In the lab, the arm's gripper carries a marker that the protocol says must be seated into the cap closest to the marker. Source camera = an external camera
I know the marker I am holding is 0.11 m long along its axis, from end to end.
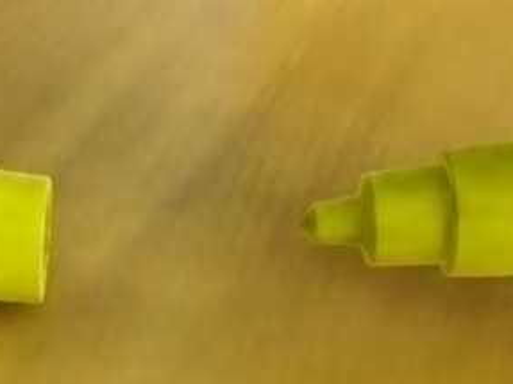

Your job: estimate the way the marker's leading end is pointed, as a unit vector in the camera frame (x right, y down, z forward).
[-0.99, 0.09, -0.06]

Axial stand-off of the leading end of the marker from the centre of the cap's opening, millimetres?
32.3 mm

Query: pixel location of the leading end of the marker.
[298, 225]

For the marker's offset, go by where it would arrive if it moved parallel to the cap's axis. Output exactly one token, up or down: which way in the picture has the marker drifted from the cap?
up

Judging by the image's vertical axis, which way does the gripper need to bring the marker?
Down

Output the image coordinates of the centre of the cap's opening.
[45, 240]

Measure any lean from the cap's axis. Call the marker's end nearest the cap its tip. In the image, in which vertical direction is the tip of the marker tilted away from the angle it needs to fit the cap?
Down

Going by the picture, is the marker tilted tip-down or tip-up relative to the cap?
tip-down

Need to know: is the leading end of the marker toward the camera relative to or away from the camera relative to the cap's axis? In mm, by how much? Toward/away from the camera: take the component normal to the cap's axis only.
Unclear from this view: probably between 1.0 mm toward and 18.0 mm away. I'd look again from closer, or from another side.

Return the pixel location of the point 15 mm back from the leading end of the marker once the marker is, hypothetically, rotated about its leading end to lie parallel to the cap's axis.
[410, 236]

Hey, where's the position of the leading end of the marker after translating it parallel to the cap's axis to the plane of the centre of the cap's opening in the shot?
[49, 200]
